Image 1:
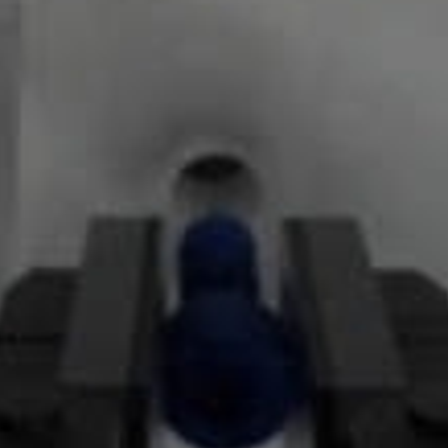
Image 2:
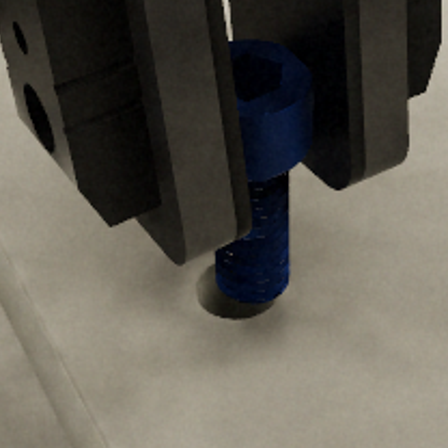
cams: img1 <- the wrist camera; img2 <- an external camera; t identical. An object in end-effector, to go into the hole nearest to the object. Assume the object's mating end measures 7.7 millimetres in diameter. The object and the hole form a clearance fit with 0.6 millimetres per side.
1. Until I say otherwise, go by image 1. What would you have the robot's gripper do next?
Shift the object 1 mm right and 4 mm toward the camera. Then guide it straight in.

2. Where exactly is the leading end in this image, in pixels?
(216, 248)

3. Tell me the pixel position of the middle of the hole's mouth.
(216, 196)

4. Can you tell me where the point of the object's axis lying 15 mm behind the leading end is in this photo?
(221, 326)

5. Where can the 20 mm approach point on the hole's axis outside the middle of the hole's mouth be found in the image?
(226, 290)

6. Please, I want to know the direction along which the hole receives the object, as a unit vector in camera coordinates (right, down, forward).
[-0.01, -0.32, 0.95]

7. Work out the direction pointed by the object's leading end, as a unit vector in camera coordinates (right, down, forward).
[0.00, -0.35, 0.94]

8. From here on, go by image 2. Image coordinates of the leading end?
(252, 278)

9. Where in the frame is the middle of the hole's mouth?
(237, 286)

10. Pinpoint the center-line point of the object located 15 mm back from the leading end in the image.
(250, 169)

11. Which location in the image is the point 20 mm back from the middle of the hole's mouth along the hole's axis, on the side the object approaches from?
(232, 140)

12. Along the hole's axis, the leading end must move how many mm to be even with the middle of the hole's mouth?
4 mm

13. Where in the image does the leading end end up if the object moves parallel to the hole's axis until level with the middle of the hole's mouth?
(253, 308)

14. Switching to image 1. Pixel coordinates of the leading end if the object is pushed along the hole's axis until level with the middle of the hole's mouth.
(214, 229)
